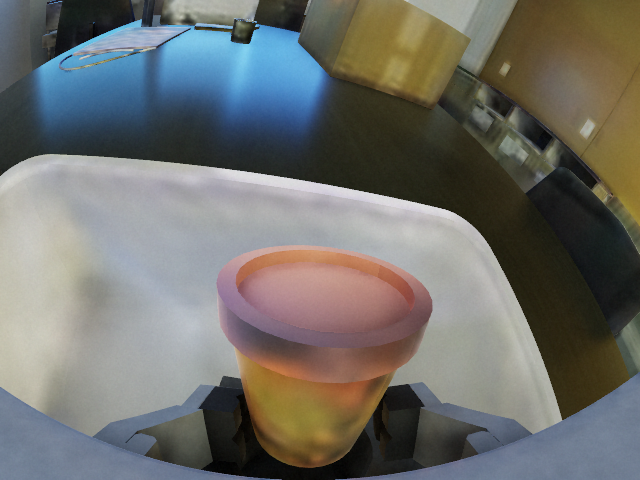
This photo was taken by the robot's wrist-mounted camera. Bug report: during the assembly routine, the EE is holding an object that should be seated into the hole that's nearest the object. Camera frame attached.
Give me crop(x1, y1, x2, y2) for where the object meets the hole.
crop(170, 190, 460, 480)
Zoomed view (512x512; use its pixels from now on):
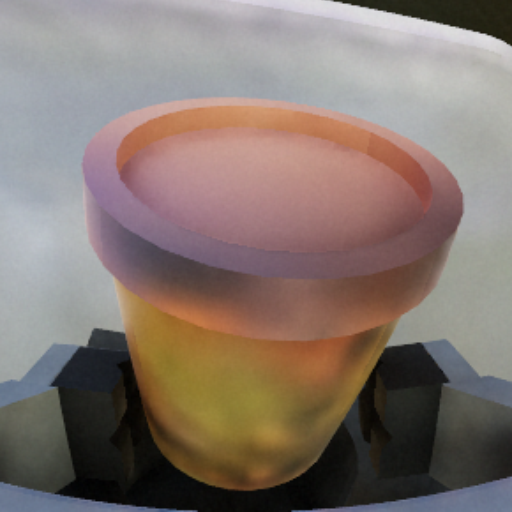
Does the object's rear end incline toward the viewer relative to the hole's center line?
Yes
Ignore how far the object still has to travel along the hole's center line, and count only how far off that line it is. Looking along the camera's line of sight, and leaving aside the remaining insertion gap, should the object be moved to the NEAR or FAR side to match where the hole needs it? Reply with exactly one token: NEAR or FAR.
NEAR
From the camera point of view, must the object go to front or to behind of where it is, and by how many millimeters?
To front, 4.2 mm
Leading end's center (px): (240, 413)
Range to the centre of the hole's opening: 10.2 cm
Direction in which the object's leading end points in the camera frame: [-0.11, 0.95, 0.29]
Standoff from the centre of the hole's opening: 5.5 mm
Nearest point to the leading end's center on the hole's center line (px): (238, 429)
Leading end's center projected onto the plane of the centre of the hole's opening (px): (236, 431)
